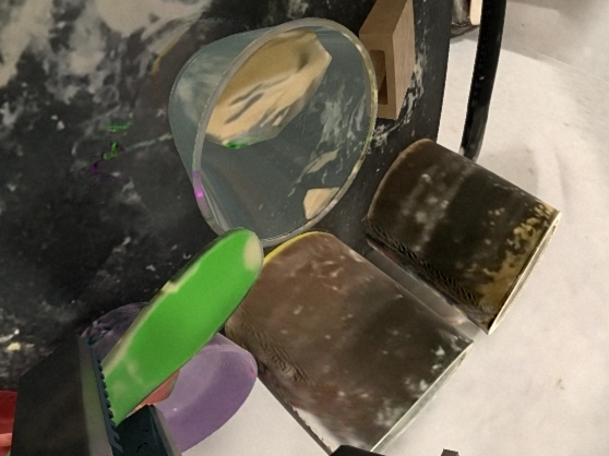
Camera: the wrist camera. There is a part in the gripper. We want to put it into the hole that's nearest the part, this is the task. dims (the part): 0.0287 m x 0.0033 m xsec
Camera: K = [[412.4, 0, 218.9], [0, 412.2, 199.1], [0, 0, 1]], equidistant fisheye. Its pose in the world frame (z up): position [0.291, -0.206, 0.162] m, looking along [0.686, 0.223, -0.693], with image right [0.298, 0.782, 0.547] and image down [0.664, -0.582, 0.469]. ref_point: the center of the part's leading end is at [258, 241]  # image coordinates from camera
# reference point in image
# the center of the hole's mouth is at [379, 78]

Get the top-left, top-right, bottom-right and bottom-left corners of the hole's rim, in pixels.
[368, 49], [384, 50], [388, 105], [373, 103]
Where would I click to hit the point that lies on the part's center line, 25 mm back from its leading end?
[209, 293]
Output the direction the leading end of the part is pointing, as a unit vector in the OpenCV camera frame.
[0.65, -0.62, 0.44]
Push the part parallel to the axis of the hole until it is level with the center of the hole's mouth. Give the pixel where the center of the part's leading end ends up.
[357, 63]
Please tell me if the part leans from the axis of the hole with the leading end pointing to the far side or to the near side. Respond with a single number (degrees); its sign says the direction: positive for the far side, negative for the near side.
0
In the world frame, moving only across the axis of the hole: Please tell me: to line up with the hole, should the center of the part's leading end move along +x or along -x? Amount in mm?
+x, 7.6 mm
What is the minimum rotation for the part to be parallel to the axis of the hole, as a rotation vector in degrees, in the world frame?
[-9, 2, 5]
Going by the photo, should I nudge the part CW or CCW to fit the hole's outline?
Nudge it 11° CW.
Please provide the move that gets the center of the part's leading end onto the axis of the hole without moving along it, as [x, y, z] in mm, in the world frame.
[7.6, 4.4, 10.1]
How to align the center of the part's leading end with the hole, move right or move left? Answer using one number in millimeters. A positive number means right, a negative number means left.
+13.3
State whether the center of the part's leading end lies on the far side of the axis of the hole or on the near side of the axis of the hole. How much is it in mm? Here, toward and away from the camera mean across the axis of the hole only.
Near side, 1.8 mm
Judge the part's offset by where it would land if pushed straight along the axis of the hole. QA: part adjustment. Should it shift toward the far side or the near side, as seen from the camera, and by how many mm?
Far side, 1.8 mm
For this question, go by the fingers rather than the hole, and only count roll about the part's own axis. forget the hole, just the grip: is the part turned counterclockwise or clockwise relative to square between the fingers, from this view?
clockwise
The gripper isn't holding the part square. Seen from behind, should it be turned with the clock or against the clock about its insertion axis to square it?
It should be turned against the clock.
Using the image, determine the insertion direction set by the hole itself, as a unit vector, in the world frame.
[0.00, 0.92, -0.40]
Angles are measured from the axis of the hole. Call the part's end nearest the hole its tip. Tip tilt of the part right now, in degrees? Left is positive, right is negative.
-11°
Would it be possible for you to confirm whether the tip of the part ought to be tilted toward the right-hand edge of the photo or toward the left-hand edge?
It ought to be tilted toward the left-hand edge.
